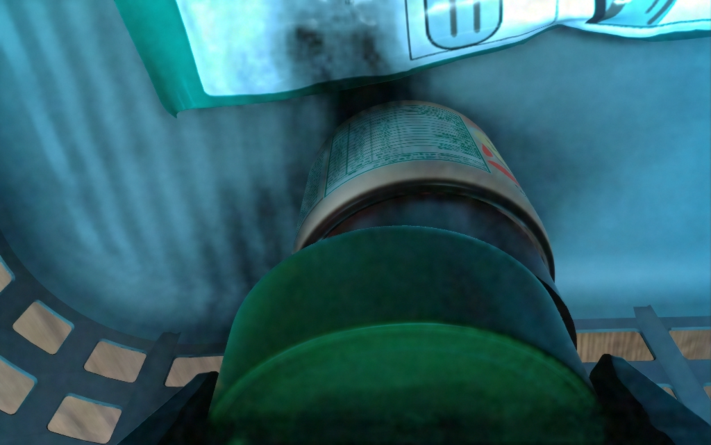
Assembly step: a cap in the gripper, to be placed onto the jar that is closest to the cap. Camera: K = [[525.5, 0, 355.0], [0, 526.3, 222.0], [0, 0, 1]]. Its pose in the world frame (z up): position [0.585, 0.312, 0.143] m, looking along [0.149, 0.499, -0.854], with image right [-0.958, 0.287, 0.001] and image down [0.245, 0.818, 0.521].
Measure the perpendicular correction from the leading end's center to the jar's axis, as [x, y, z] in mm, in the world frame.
[-7.2, 5.6, 0.0]
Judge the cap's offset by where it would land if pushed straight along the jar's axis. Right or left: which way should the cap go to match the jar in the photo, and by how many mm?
Right, 7.9 mm
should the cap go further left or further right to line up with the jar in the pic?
further right
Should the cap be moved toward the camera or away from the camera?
away from the camera
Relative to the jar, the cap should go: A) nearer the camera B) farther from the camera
B
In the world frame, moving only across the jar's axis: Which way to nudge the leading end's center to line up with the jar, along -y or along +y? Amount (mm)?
5.6 mm +y
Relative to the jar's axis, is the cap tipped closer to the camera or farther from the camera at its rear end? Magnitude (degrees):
1° closer
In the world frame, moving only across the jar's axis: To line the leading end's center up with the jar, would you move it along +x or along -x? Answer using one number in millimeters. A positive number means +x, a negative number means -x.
-7.2
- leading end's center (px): (394, 367)
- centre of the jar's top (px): (433, 366)
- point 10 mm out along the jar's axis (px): (440, 405)
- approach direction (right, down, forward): [0.00, -0.52, 0.85]
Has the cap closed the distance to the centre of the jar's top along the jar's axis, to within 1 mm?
no
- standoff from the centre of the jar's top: 3.2 mm
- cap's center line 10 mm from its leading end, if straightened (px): (398, 408)
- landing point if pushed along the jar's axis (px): (393, 355)
